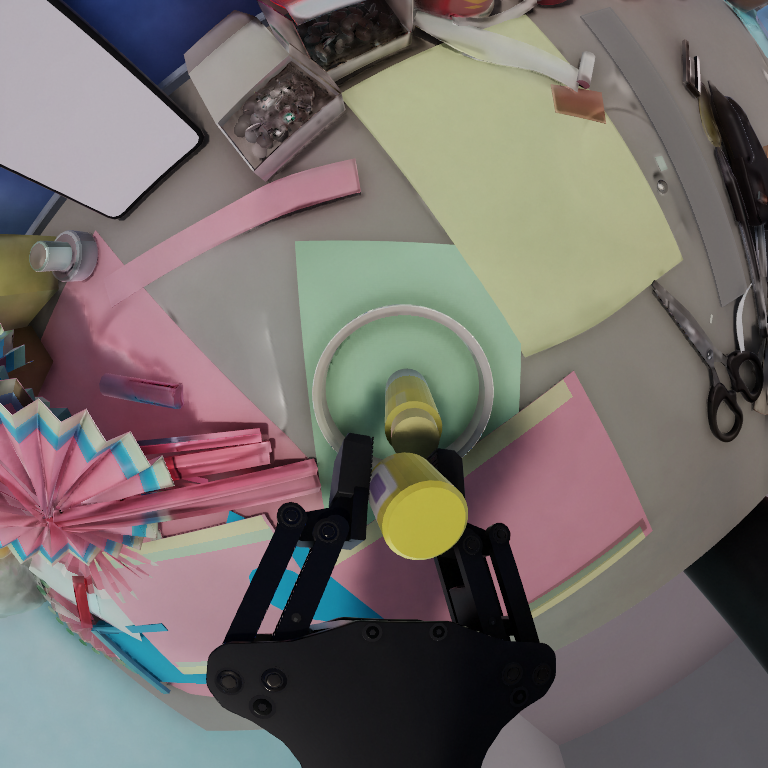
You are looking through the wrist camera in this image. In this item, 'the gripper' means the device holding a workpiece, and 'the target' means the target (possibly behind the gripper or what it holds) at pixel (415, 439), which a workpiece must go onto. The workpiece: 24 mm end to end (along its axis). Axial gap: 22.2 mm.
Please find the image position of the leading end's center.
(402, 487)

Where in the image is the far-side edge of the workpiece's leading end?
(407, 518)

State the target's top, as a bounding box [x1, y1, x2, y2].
[391, 416, 439, 461]

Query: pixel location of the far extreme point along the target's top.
(417, 461)

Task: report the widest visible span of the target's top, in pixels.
49 px

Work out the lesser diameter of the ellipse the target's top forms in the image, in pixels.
44 px

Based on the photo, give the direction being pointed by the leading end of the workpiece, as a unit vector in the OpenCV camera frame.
[-0.20, -0.10, 0.97]

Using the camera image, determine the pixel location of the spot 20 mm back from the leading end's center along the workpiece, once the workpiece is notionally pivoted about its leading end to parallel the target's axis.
(405, 528)

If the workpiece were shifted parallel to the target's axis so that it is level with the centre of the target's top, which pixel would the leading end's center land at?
(400, 454)

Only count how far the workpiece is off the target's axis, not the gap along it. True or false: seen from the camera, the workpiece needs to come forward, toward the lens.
True

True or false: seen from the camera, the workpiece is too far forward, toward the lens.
False

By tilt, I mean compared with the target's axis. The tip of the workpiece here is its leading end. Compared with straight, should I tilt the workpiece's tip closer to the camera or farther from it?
Closer to the camera.

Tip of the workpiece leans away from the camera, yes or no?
Yes

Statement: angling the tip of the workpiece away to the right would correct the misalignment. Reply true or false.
true

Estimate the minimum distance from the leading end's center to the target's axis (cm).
0.7 cm
